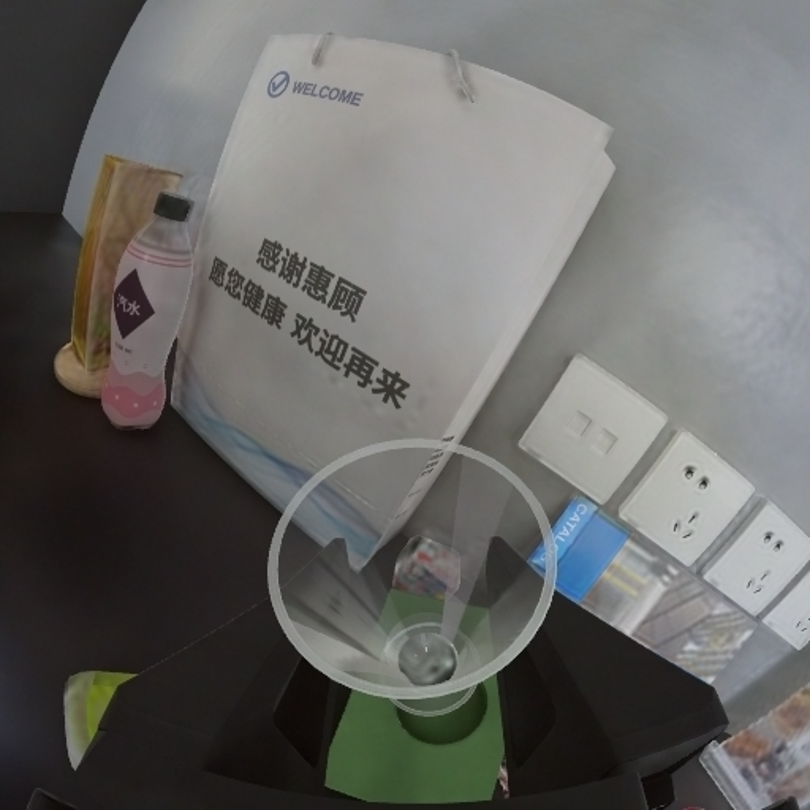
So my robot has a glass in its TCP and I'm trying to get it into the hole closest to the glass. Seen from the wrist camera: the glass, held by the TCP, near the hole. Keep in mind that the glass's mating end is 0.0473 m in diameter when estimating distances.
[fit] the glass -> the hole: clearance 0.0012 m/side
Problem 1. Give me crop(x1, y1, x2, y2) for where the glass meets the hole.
crop(140, 360, 570, 790)
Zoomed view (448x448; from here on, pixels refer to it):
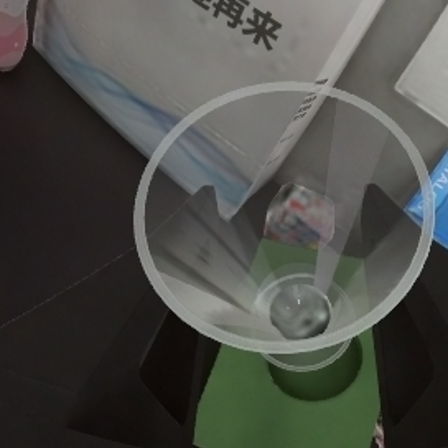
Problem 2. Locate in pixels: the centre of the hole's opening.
(313,356)
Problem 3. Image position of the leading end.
(301,321)
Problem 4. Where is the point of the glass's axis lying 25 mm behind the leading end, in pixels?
(300,313)
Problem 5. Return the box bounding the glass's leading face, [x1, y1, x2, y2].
[249, 273, 355, 371]
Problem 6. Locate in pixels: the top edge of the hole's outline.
(312,312)
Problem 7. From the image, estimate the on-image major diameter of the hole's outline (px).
98
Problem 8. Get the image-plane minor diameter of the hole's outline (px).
88
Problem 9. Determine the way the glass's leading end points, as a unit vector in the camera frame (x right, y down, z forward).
[0.08, 0.72, 0.69]
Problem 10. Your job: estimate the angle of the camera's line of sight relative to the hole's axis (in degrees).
7
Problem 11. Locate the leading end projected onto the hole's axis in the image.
(313,347)
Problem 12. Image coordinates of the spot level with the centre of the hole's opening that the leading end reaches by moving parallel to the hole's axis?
(303,334)
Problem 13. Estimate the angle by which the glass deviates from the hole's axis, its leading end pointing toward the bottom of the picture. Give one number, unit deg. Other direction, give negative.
-4
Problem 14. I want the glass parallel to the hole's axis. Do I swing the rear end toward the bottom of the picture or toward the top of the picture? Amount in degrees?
4 degrees up
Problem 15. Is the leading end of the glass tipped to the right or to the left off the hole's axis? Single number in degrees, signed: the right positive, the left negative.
0
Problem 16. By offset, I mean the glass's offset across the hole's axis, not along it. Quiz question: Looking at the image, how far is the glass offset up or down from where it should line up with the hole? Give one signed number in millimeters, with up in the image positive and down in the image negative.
+12.5 mm
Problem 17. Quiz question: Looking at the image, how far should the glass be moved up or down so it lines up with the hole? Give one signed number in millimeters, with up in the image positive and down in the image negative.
-12.5 mm
